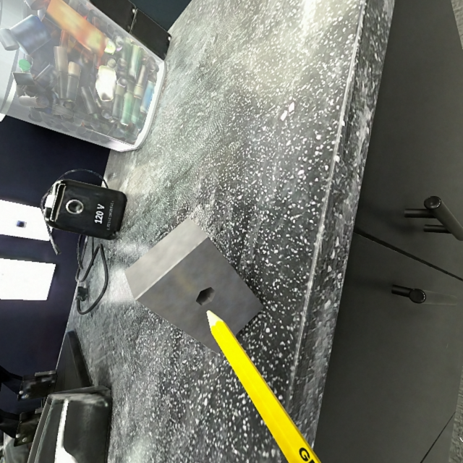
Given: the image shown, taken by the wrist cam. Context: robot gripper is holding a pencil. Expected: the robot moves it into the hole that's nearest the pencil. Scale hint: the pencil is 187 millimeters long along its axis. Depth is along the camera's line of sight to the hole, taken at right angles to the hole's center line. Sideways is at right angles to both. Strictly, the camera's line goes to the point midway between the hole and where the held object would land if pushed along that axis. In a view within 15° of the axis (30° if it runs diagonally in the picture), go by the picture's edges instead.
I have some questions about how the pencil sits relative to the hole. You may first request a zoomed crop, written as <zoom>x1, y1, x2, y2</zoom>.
<zoom>160, 270, 260, 370</zoom>
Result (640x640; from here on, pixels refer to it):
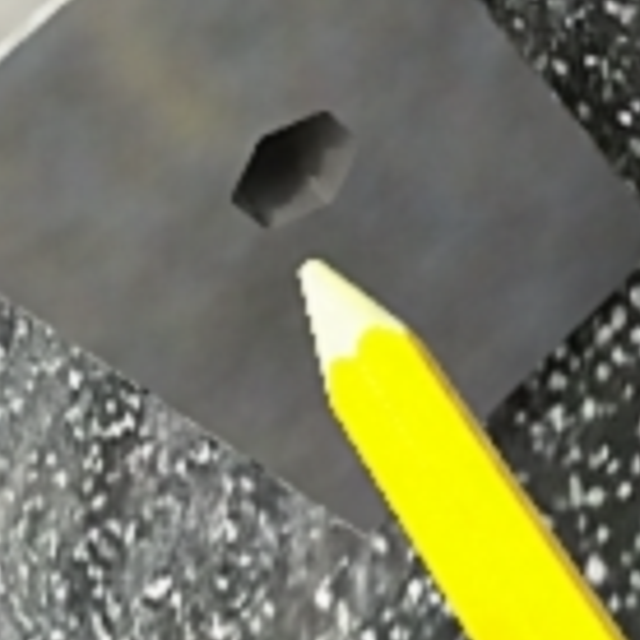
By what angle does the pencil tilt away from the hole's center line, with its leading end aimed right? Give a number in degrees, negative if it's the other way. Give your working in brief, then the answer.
Leading end at [309, 266]
30 mm back along its center line: [523, 600]
If it were straight, that would be at [535, 594]
The difference has a component of 13.5 px left
At about 17.54 px/mm, that's 13.5 / 17.54 = 0.8 mm
Its tail end leans asin(0.8 / 30) = 2° that way, so its leading end points right
Answer: 2
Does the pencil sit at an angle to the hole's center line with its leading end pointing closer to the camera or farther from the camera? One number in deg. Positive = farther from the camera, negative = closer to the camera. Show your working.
If it were straight, the pencil would be seen about 51° from end-on
It's seen about 50° from end-on
Its tail end leans 51 - 50 = 1° closer to the camera, so its leading end points farther from the camera
Answer: 1
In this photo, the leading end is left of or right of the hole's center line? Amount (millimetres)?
Left, 3.3 mm
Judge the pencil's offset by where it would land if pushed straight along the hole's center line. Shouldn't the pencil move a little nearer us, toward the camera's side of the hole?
Yes
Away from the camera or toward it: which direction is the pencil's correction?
Toward the camera.
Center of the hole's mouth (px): [296, 170]
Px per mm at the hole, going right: 13.5
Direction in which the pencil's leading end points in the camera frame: [-0.50, -0.41, 0.76]
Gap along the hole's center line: 6.0 mm
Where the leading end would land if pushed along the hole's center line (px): [274, 215]
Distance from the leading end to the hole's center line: 4.1 mm
